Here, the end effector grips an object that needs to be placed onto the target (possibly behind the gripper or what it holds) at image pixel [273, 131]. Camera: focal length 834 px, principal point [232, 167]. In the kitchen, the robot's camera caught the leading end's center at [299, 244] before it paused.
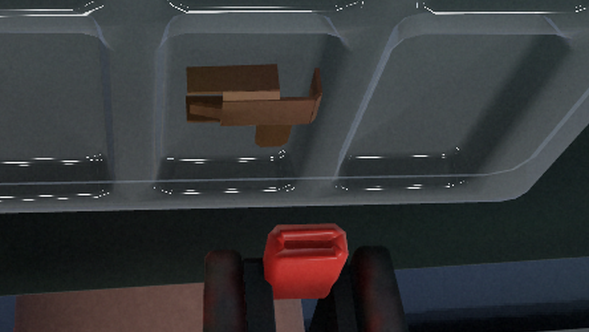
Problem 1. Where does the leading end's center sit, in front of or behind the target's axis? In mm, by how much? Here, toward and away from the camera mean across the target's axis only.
6.3 mm in front
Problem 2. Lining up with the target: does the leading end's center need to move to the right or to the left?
Left
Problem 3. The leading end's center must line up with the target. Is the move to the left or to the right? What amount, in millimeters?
1.6 mm left
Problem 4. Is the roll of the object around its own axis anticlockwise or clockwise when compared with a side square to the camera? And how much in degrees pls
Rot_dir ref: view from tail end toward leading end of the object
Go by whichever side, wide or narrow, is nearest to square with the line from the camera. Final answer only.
9.1° clockwise
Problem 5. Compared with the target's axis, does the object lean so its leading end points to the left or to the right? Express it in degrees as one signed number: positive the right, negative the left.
1.4
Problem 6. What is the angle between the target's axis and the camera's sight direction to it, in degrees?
59.7
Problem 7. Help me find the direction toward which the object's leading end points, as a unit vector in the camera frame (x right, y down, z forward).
[-0.05, -0.88, 0.47]
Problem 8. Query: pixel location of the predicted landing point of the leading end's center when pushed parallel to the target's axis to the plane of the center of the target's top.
[282, 103]
